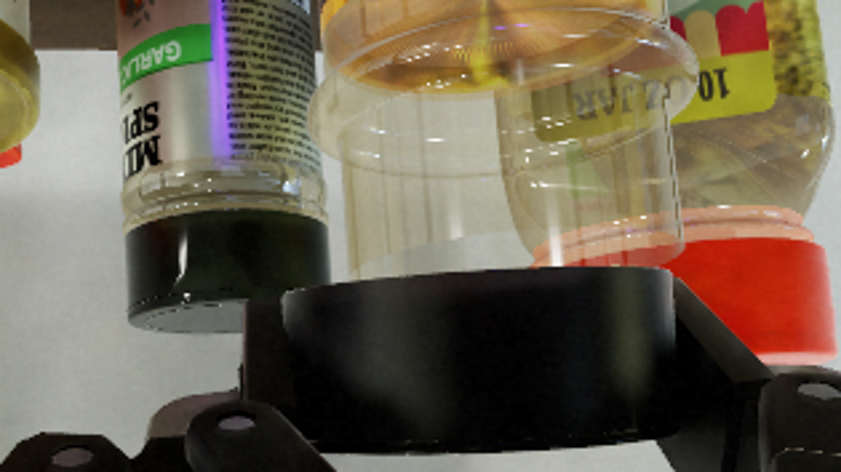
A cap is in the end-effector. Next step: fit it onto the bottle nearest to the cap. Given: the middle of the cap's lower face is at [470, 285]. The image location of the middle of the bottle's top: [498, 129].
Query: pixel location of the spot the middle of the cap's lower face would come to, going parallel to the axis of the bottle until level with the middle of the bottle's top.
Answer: [458, 143]
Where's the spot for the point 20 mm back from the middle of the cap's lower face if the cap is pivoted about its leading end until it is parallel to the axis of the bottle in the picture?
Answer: [483, 422]
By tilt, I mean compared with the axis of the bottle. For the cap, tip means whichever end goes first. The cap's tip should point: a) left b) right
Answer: a
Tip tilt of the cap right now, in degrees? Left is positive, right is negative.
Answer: -2°
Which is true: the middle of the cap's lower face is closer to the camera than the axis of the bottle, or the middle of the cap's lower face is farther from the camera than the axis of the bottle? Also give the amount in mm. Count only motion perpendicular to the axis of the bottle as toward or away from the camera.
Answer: farther, 5 mm
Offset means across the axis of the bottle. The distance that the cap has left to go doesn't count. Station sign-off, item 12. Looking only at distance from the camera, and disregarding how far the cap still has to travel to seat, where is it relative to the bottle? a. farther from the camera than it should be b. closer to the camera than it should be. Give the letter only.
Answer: a
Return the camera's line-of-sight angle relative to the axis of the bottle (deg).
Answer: 72 degrees
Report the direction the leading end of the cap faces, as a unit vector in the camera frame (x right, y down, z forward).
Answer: [-0.05, -1.00, 0.04]
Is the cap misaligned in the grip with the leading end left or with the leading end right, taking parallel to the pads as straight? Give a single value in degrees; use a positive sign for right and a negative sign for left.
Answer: 0
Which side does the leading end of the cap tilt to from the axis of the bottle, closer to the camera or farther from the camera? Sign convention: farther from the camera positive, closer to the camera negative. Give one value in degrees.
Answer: -7
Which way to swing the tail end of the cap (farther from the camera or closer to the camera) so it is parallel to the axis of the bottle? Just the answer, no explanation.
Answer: closer
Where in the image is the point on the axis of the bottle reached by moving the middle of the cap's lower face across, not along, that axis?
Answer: [512, 276]
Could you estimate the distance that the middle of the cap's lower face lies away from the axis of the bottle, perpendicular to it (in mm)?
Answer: 8 mm
